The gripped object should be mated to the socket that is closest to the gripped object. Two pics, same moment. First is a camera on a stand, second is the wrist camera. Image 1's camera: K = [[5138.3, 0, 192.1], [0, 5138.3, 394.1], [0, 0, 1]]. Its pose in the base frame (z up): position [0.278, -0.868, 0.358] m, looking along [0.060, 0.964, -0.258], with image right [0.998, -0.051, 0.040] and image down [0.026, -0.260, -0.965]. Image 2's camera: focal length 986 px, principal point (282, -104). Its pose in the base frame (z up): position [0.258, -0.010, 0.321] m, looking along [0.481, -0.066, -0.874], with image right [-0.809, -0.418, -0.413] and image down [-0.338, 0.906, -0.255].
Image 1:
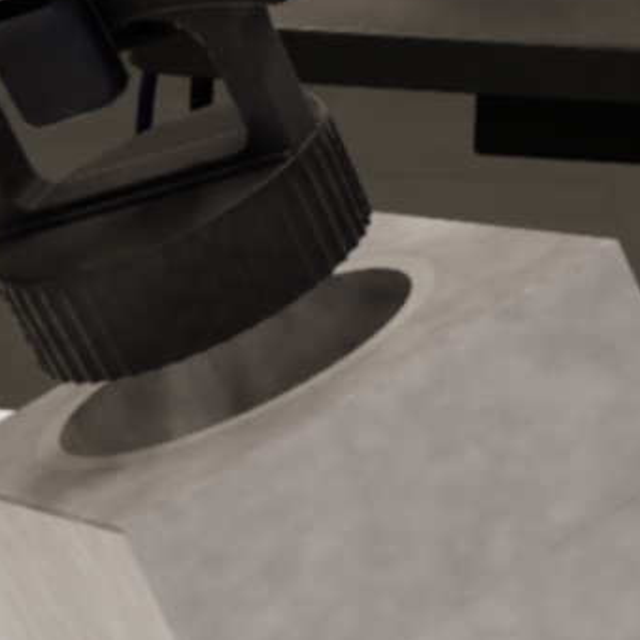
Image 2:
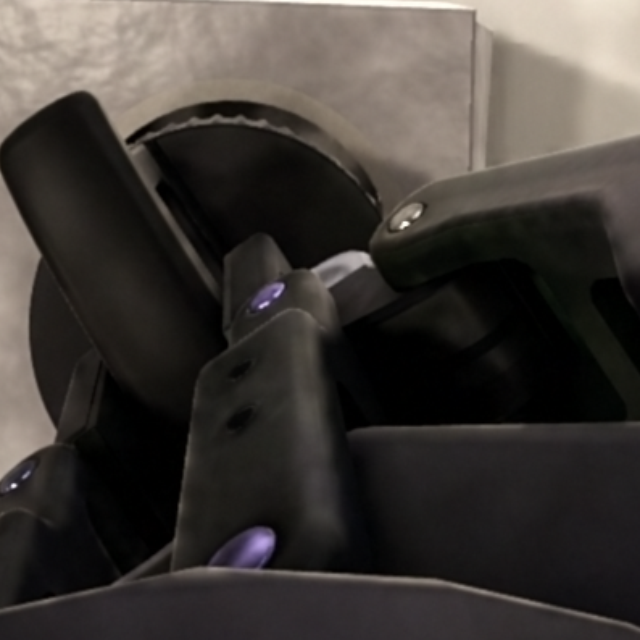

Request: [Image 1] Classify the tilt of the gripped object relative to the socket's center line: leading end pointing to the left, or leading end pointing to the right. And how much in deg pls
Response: 1.2 degrees right
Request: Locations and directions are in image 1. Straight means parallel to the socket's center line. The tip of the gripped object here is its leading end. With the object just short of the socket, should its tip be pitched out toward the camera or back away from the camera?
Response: Out toward the camera
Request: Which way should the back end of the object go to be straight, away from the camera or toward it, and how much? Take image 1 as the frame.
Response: Away from the camera, 4.2 degrees.
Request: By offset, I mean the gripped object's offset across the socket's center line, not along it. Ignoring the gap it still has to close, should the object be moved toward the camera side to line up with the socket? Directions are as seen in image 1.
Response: No
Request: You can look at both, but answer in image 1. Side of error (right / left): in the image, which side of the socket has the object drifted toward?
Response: Right
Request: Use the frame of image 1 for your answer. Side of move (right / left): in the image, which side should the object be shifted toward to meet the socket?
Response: Left
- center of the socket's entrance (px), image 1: (234, 361)
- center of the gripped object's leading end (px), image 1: (205, 287)
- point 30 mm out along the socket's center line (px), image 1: (167, 218)
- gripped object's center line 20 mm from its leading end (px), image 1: (159, 194)
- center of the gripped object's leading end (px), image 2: (222, 286)
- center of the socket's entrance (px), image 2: (230, 268)
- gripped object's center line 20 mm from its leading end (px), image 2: (220, 315)
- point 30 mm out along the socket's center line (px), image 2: (221, 317)
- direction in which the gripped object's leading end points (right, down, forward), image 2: [-0.05, 0.13, 0.99]
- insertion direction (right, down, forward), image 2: [0.00, 0.07, 1.00]
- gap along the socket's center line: 15.3 mm
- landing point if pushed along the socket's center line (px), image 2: (226, 264)
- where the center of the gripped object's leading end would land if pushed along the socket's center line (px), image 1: (240, 359)
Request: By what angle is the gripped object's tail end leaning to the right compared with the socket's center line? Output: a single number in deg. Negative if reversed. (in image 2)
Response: 2.0
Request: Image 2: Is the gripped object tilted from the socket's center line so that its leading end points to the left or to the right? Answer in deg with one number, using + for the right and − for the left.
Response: -2.0
